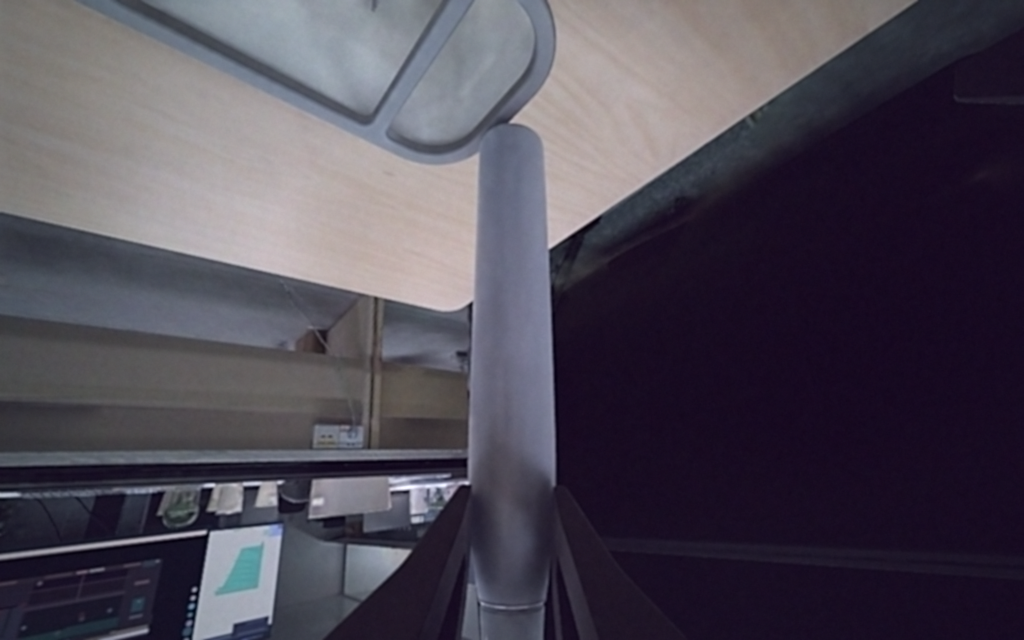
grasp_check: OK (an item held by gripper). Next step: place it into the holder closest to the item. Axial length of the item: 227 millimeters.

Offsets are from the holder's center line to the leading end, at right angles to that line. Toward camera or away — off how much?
19.8 mm away from the camera.
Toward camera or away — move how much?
19.8 mm toward the camera.
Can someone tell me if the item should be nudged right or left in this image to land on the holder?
It should be nudged left.
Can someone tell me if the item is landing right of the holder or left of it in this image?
It's landing right of it.
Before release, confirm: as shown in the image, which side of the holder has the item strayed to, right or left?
Right
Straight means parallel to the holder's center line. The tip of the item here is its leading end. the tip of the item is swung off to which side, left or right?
right
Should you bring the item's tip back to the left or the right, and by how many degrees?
The left, 5°
